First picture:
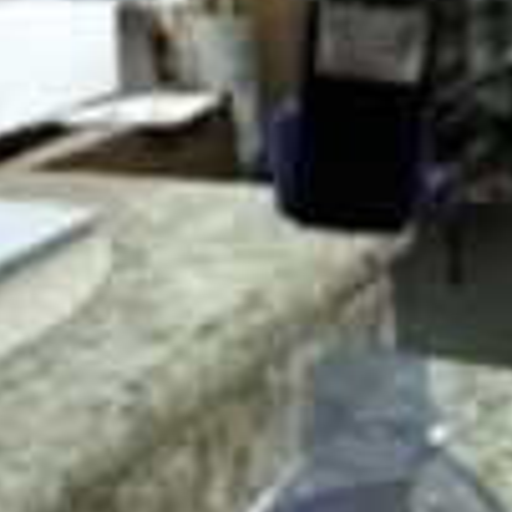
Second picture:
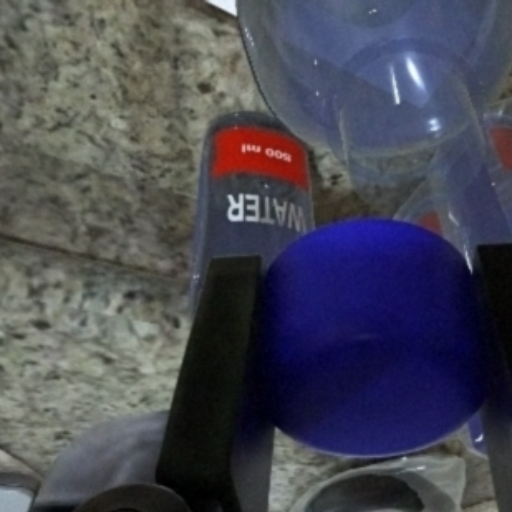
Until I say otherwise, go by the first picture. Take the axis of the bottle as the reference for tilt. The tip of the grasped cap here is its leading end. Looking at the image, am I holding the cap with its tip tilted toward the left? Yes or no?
Yes
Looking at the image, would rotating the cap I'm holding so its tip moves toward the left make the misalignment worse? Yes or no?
Yes
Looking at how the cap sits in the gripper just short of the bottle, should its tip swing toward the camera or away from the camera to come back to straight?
Its tip should swing 4° away from the camera.
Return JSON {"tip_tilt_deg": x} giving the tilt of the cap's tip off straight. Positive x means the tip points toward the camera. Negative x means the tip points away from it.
{"tip_tilt_deg": 4}
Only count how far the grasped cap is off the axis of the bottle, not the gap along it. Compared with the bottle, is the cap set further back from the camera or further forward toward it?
Further back
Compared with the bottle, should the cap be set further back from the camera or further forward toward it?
Further forward
